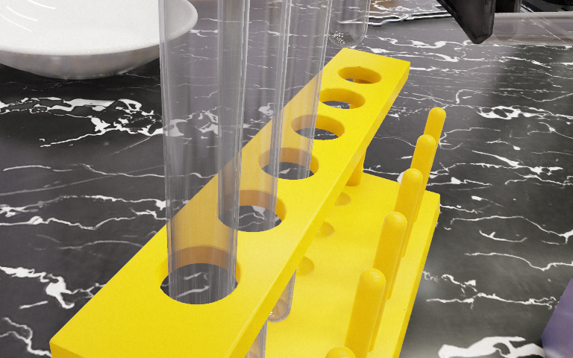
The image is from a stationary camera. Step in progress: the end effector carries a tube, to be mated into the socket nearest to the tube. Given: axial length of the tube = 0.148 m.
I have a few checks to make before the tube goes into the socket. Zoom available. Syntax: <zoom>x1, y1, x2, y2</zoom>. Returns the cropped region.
<zoom>220, 0, 410, 190</zoom>
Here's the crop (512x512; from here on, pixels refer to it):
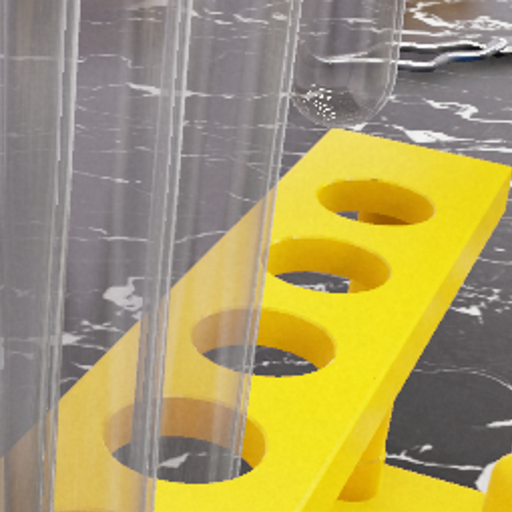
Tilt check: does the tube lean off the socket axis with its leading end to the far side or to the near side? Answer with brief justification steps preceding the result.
If it were straight, the tube would be seen about 71° from end-on
It's seen about 67° from end-on
Its upper end leans 71 - 67 = 4° to the near side, so its leading end points to the far side
=> Far side
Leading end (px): x=335, y=123
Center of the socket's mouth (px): x=263, y=339
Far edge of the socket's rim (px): x=268, y=307
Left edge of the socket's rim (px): x=191, y=329
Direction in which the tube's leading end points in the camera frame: [-0.03, 0.79, 0.61]
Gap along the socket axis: 34.5 mm
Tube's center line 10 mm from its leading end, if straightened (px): x=346, y=52
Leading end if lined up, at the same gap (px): x=293, y=119
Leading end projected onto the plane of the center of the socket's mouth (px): x=301, y=343
